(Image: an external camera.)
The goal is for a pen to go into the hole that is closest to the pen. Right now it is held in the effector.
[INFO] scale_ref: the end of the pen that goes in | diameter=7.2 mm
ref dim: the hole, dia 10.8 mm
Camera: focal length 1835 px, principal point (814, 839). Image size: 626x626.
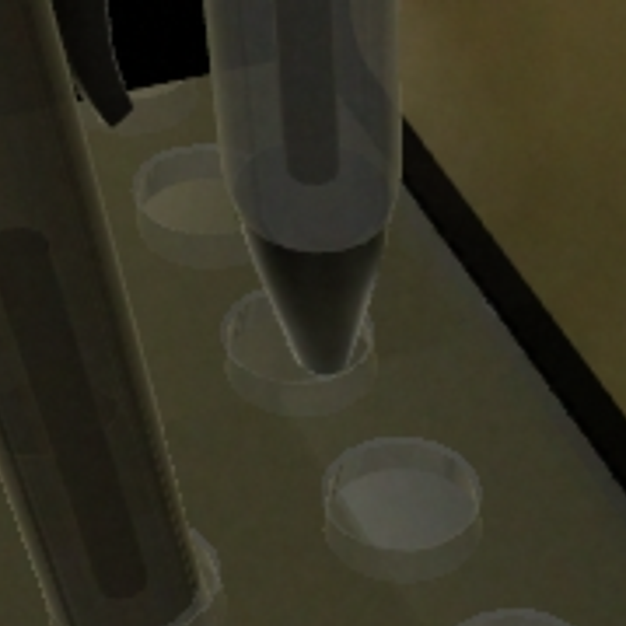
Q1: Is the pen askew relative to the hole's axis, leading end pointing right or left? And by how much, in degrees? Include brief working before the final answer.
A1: Leading end at (323, 363)
20 mm back along its center line: (309, 129)
If it were straight, that would be at (299, 103)
The difference has a component of 9.1 px right
At about 17.35 px/mm, that's 9.1 / 17.35 = 0.5 mm
Its top leans asin(0.5 / 20) = 1° that way, so its leading end points left
Final answer: left, 1°
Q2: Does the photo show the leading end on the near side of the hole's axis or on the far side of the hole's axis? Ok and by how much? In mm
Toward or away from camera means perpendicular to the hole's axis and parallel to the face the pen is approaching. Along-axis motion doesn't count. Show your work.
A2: Leading end at (323, 363), hole at (401, 493)
Gap along the axis ≈ 13.5 mm
Pushed straight in, it lands at (337, 505)
Its miss has a component of 10.3 px to the near side
Scale that way ≈ 9.56 px/mm
Offset = 10.3 / 9.56 = 1.1 mm
Final answer: near side, 1.1 mm
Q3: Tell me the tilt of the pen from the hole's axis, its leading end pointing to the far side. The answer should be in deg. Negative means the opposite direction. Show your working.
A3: If it were straight, the pen would be seen about 49° from end-on
It's seen about 42° from end-on
Its top leans 49 - 42 = 7° to the near side, so its leading end points to the far side
Final answer: 7
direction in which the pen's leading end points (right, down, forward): [-0.19, 0.47, 0.86]
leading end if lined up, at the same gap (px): (394, 352)
